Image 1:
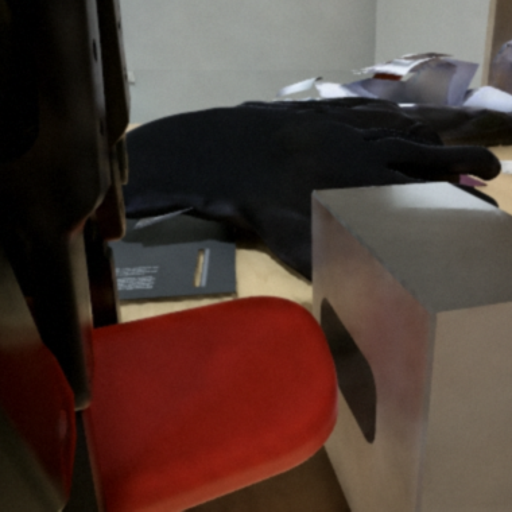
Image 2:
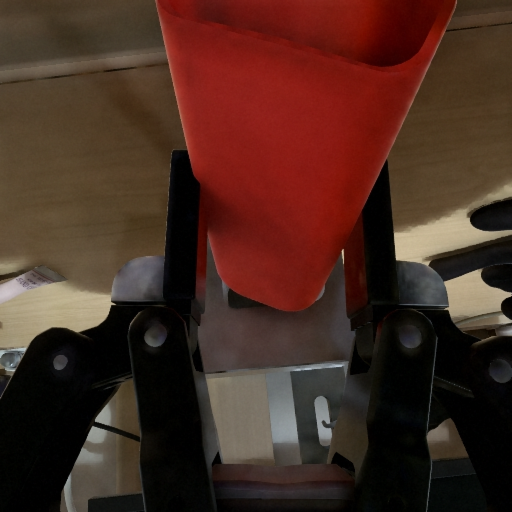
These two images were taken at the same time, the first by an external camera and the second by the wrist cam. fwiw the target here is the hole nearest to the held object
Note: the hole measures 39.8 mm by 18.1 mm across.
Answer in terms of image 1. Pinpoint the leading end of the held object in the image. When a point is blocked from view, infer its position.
(330, 359)
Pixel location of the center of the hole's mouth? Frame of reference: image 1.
(343, 362)
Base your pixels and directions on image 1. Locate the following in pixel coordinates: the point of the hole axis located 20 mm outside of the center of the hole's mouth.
(253, 377)
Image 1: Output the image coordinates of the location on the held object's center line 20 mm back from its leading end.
(236, 386)
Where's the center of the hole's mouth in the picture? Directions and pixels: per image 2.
(273, 282)
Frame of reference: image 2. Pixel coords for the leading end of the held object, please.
(268, 287)
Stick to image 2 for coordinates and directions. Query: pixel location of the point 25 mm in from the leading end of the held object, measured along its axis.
(271, 256)
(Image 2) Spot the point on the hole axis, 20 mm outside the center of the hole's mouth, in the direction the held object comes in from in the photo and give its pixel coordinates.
(275, 267)
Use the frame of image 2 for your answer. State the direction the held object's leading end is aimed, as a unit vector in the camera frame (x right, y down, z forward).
[-0.01, 0.47, 0.88]
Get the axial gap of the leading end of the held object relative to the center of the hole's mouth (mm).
4
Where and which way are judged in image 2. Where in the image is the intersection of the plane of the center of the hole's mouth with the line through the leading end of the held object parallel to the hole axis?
(268, 290)
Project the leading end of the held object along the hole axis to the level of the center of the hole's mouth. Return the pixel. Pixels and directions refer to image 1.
(347, 356)
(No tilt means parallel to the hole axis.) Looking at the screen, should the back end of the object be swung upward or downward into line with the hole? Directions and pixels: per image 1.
upward
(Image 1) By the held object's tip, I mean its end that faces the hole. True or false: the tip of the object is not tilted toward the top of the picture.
False
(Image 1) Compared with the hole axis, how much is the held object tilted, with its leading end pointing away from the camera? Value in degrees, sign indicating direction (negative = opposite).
-7
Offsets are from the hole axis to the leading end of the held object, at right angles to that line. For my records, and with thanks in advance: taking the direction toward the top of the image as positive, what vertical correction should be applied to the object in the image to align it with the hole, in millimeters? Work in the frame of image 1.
-1 mm
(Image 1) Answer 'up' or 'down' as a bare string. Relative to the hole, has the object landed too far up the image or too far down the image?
up
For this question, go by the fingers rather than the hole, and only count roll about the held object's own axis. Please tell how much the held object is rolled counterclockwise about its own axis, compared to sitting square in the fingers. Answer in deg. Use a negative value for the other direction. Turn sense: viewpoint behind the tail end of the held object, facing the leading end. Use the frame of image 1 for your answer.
-21
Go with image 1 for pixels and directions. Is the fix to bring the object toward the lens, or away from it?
Away from the lens, 4 mm.
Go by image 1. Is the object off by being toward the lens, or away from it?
Toward the lens, 4 mm.
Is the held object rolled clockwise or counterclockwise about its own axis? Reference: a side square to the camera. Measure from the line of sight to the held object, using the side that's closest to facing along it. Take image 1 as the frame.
counterclockwise
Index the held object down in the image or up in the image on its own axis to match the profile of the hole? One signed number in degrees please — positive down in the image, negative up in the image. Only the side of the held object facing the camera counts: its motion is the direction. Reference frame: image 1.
-27
